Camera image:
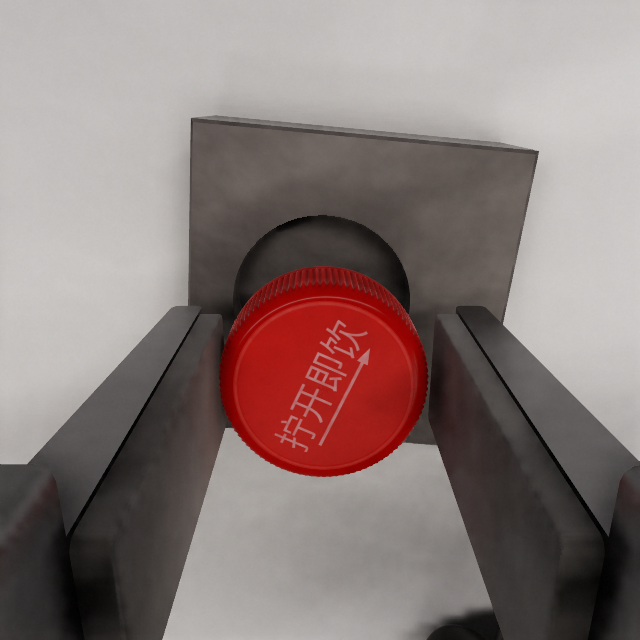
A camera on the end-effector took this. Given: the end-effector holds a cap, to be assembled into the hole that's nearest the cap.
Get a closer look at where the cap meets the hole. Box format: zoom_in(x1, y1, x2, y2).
zoom_in(140, 110, 500, 470)
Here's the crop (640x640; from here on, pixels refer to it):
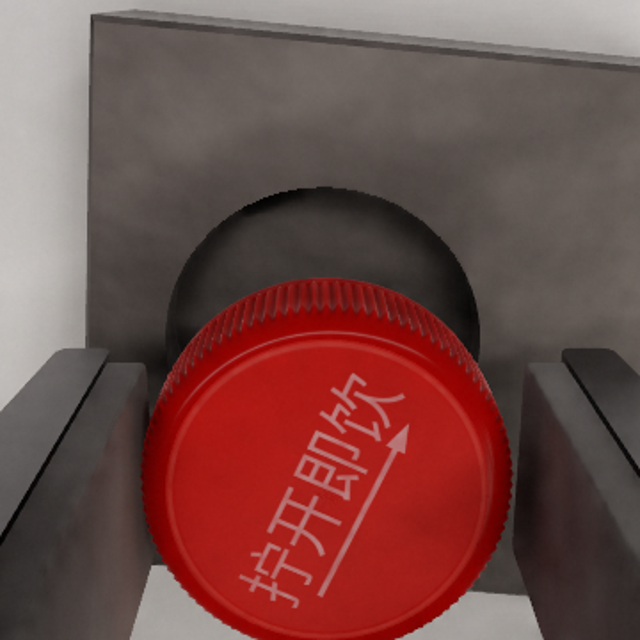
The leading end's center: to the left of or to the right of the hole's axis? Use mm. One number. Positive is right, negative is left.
0.4
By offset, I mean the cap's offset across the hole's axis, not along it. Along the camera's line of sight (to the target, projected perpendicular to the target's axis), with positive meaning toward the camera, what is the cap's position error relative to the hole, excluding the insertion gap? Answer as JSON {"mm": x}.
{"mm": -4.1}
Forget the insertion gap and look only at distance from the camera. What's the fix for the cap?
Move it toward the camera.
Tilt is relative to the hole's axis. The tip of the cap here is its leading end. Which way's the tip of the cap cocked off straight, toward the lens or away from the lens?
Away
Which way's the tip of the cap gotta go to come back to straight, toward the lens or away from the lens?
Toward
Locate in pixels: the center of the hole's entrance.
x=322, y=344
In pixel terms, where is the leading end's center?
x=325, y=441
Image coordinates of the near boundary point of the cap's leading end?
x=327, y=275
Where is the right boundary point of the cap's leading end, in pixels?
x=492, y=442
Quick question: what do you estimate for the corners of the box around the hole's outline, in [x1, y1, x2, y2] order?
[165, 187, 479, 486]
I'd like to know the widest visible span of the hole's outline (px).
315
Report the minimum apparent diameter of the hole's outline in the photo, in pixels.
297
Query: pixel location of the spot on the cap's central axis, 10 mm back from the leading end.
x=326, y=483
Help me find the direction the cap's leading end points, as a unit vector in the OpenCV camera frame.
[-0.01, -0.28, 0.96]
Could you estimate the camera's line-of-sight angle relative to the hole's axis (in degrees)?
19
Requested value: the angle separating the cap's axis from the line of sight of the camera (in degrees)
20
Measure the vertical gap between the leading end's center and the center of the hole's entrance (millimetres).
14.6
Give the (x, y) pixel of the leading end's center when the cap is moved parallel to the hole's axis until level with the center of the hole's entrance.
x=325, y=383
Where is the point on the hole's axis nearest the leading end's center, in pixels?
x=321, y=397
